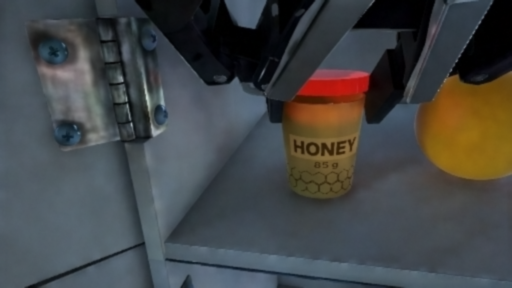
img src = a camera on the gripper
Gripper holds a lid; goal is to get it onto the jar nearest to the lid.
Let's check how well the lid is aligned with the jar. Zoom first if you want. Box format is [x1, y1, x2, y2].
[250, 0, 420, 170]
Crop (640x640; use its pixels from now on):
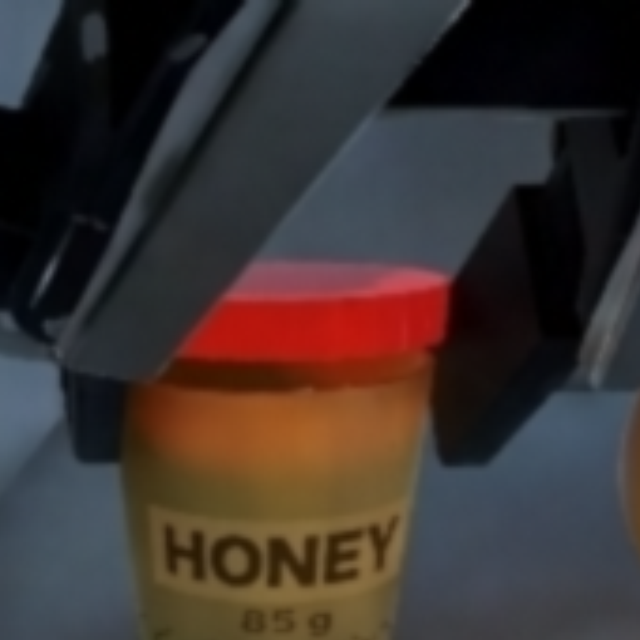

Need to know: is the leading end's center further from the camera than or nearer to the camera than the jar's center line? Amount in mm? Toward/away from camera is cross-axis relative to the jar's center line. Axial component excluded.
Hard to tell from this view: somewhere between 2 mm nearer and 10 mm further. I'd look again from closer, or from another side.

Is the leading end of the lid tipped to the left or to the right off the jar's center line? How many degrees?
Left, 1°

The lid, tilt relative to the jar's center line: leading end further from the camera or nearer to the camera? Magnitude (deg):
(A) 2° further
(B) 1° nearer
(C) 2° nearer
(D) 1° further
C

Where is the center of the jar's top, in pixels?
[267, 356]

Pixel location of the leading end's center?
[267, 332]

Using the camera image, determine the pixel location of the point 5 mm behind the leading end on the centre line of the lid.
[269, 297]

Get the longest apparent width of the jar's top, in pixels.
328 px

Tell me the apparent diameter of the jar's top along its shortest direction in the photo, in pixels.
65 px

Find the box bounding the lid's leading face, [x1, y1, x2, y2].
[96, 308, 448, 362]

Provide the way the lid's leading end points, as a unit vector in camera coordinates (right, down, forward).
[0.03, 0.95, 0.32]

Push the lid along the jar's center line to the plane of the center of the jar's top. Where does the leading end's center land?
[267, 346]

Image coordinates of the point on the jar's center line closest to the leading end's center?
[267, 341]

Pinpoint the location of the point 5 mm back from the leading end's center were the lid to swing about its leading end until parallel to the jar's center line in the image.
[268, 297]
